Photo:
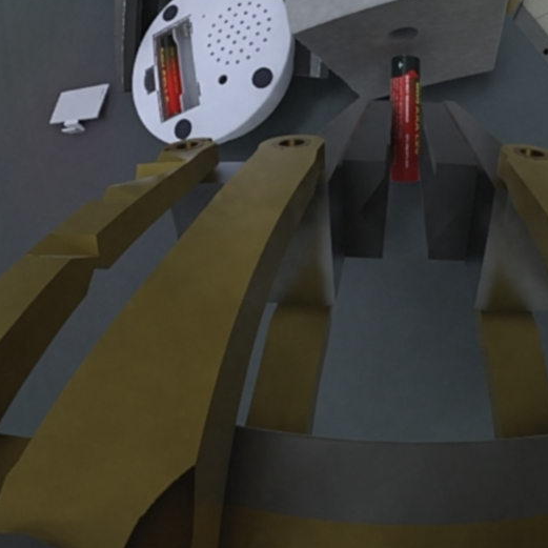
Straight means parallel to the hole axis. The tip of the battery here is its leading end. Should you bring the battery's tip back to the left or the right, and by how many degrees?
The left, 14°

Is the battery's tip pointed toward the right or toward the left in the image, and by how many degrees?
Toward the right, 14°

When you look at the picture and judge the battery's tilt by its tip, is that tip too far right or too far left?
The tip is too far right.

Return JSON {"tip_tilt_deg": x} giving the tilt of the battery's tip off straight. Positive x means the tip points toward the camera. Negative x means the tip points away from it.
{"tip_tilt_deg": 9}

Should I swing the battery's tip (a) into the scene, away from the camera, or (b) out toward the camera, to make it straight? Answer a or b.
a

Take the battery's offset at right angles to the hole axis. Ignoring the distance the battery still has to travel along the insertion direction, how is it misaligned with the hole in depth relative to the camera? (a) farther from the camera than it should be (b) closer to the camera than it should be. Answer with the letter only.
a
